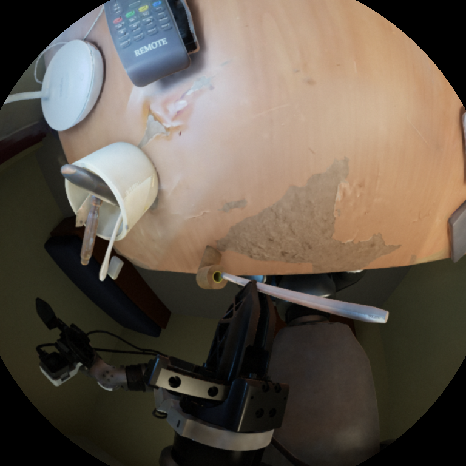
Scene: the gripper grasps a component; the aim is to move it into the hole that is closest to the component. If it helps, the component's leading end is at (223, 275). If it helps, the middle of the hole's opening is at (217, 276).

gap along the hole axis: 2.6 mm
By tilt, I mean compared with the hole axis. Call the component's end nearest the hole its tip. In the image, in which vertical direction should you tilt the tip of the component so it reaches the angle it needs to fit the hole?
Down
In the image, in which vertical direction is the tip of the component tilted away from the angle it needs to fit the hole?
Up
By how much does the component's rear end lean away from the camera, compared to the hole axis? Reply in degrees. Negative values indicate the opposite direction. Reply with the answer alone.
-11
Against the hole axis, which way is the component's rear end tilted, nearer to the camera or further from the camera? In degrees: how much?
11° nearer
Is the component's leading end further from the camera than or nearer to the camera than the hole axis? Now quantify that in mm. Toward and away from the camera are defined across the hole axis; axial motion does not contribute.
6.2 mm further
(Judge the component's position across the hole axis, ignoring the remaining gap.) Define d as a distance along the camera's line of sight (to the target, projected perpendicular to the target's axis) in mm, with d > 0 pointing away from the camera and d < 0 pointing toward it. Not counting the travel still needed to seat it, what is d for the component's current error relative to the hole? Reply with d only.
6.2
